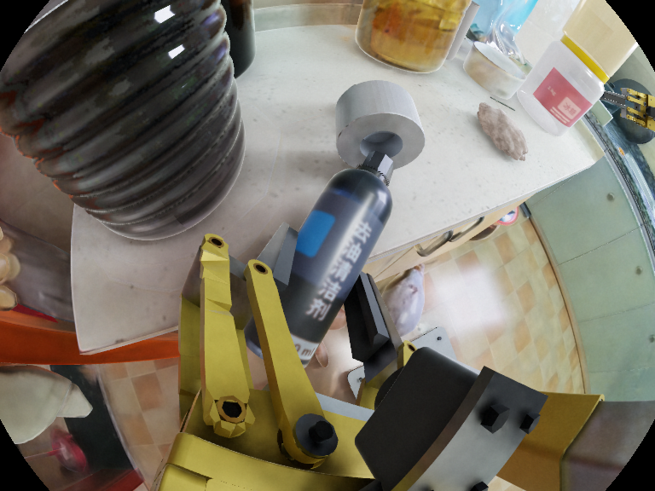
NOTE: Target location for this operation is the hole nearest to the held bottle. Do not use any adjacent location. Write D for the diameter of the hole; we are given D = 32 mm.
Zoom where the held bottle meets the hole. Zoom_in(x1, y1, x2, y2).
zoom_in(240, 40, 480, 280)
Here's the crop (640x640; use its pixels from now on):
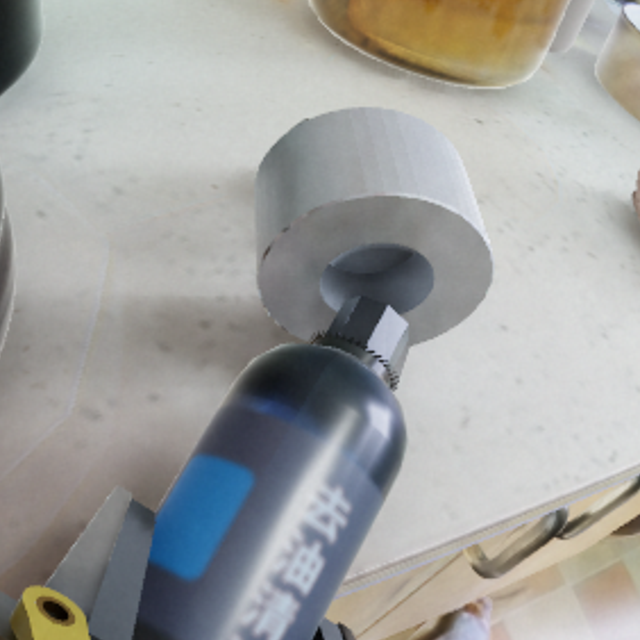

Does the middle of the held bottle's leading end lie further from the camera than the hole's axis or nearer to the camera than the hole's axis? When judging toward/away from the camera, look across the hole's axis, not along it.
Further

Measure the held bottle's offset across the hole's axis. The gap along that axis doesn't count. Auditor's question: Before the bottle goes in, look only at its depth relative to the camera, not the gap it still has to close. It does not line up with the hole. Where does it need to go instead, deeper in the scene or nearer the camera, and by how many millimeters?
Nearer the camera, 9.1 mm

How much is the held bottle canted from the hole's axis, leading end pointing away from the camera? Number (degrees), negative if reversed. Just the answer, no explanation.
-1
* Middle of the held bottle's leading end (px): (376, 320)
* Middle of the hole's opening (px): (377, 283)
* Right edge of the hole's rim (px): (434, 276)
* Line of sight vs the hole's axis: 49°
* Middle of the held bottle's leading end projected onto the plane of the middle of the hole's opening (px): (374, 304)
